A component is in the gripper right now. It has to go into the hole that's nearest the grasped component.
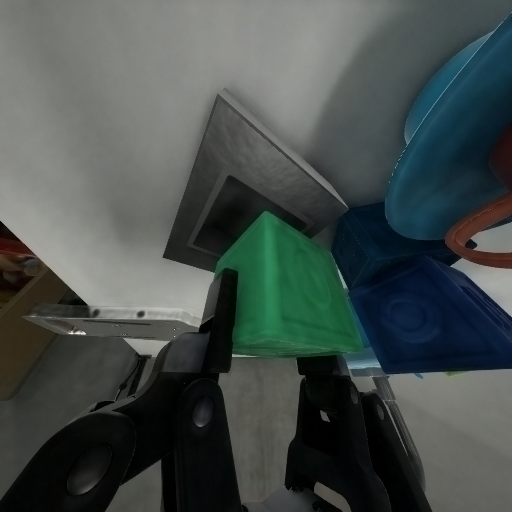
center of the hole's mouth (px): (247, 235)

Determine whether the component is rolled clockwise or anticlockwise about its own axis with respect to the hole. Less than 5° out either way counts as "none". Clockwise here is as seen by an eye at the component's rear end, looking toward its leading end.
none
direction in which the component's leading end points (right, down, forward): [0.02, -0.79, 0.61]

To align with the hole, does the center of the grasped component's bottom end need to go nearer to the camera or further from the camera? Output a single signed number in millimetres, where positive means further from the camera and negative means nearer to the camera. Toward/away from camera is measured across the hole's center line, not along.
-9.0

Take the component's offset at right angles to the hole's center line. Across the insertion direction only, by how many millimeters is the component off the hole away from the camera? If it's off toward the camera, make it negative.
+9.0 mm
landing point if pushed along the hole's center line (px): (269, 242)

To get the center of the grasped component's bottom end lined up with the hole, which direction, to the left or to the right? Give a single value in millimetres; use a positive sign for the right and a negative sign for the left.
-14.6
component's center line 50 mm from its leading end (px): (275, 343)
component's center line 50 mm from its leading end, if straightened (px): (283, 342)
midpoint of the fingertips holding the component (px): (269, 286)
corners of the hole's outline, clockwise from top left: (228, 173), (308, 224), (257, 268), (192, 244)
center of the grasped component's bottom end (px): (271, 256)
